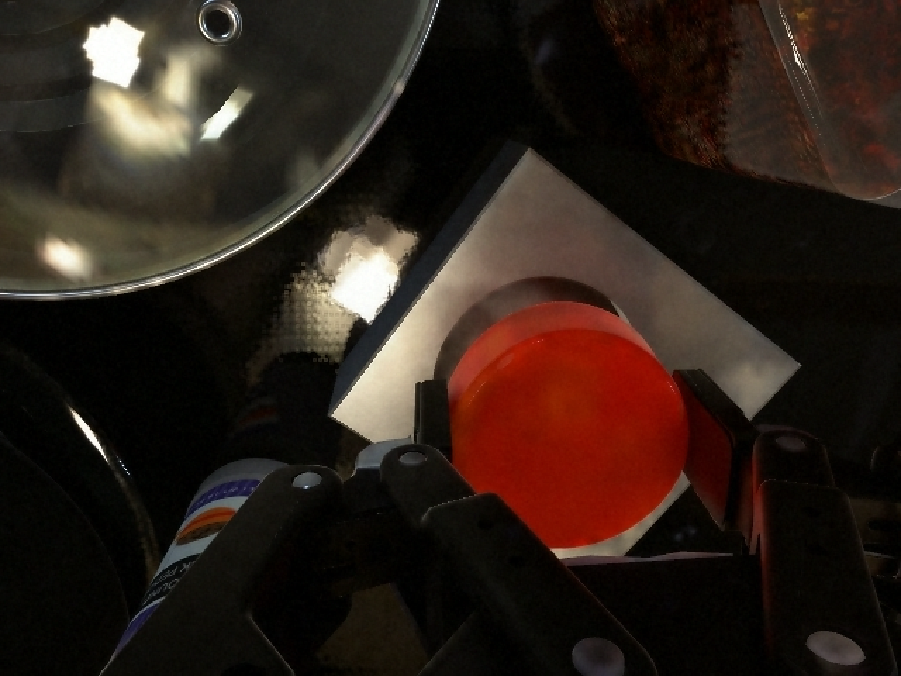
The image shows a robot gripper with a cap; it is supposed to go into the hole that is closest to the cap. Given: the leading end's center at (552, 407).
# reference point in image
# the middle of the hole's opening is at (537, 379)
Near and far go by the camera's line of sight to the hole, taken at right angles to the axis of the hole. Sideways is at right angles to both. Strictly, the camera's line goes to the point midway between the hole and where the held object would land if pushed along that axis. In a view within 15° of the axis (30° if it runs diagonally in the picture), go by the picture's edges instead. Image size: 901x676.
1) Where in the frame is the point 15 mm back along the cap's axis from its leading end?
(563, 433)
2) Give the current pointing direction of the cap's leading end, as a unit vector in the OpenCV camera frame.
[-0.03, -0.32, 0.95]
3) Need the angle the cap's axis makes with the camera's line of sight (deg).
26
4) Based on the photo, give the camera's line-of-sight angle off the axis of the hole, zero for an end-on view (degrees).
25
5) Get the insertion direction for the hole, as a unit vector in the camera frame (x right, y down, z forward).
[-0.06, -0.32, 0.95]
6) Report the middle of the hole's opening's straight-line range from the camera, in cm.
19.1 cm
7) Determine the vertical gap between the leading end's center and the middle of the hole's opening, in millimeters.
12.9
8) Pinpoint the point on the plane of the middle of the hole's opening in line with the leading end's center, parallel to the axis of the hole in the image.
(543, 387)
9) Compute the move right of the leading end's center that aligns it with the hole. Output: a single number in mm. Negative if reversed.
-0.5
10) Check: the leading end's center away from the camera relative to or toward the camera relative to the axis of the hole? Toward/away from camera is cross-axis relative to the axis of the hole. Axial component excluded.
away
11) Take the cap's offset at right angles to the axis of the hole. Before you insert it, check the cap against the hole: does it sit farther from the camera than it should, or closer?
Farther
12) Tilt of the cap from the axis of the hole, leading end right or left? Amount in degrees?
2° right
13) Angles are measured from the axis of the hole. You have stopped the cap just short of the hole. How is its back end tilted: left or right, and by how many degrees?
Left, 2°
